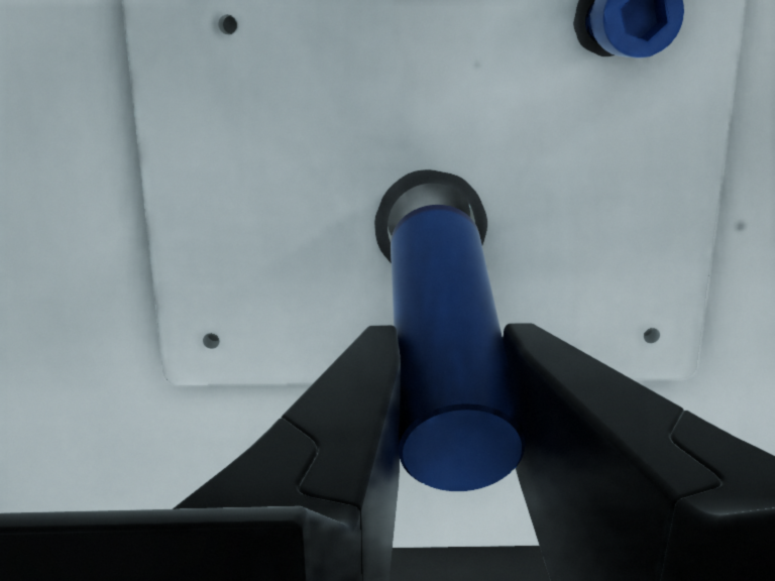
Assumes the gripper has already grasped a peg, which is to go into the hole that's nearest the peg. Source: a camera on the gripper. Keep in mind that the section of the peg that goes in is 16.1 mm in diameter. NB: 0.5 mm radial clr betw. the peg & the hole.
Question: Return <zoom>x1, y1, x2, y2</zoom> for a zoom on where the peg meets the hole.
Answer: <zoom>230, 10, 650, 430</zoom>
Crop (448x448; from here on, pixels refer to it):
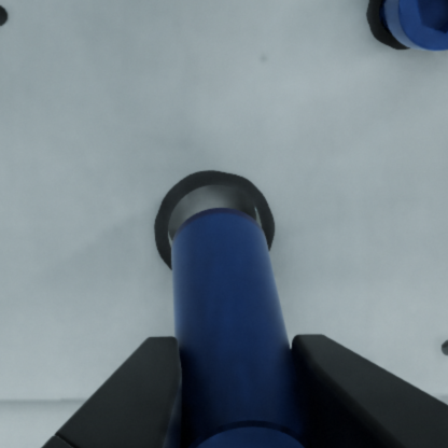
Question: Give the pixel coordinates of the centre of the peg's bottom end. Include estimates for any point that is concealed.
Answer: (218, 247)
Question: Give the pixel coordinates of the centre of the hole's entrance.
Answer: (214, 231)
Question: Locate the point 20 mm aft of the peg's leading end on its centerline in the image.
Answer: (228, 319)
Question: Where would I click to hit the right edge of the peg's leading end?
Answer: (266, 247)
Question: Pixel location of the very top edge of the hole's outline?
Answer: (215, 184)
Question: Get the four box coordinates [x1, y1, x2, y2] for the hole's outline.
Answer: [168, 184, 261, 276]
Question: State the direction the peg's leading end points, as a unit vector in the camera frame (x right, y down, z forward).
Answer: [-0.02, -0.58, 0.81]
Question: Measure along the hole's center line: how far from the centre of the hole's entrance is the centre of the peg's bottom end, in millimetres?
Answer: Unclear from nearly end-on: roughly 5 to 21 mm. A side view would help.
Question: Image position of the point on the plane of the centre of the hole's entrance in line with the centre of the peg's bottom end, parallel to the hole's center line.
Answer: (213, 230)
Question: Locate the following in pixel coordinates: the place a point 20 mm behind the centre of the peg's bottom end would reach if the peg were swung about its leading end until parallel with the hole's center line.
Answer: (228, 282)
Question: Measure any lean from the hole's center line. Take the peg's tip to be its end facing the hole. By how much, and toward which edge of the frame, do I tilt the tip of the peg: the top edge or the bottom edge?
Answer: 17° toward the bottom edge
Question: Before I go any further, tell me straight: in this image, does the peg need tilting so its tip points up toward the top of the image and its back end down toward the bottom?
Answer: No
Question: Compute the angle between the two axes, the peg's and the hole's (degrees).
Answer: 17
